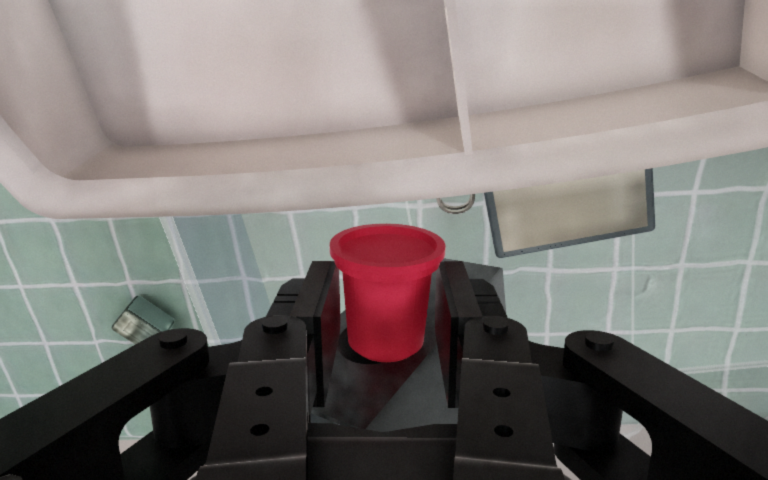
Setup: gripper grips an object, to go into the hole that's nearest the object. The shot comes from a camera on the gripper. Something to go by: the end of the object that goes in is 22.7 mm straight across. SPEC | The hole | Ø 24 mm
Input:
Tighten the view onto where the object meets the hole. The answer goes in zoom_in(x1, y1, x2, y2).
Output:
zoom_in(260, 180, 530, 450)
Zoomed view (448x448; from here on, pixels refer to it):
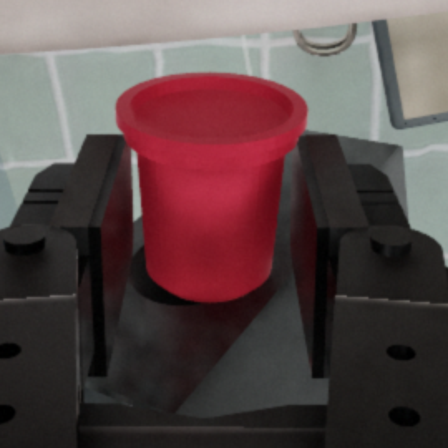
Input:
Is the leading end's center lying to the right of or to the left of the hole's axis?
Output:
right
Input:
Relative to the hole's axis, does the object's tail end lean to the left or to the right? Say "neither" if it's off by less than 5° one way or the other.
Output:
right
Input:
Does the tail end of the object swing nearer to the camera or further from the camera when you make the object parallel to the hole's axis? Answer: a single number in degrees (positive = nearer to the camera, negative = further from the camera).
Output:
4
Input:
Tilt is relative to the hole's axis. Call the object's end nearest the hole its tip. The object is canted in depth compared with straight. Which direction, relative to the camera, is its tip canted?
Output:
Toward the camera
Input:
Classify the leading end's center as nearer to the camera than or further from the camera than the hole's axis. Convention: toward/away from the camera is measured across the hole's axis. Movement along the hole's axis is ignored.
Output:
nearer
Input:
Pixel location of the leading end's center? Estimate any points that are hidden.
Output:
[208, 274]
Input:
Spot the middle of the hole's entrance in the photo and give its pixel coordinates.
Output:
[196, 260]
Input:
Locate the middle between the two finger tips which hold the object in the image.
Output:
[211, 206]
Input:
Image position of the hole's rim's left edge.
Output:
[128, 274]
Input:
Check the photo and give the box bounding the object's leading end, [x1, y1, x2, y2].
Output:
[149, 244, 267, 308]
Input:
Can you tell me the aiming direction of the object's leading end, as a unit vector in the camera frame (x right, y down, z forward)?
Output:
[-0.01, 0.93, 0.37]
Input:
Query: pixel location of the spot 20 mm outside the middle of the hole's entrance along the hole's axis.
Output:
[176, 162]
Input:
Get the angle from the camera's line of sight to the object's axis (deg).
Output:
58°
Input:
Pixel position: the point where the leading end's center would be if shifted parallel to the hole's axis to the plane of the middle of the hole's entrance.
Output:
[210, 283]
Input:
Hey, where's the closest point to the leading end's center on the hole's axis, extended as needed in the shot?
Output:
[194, 251]
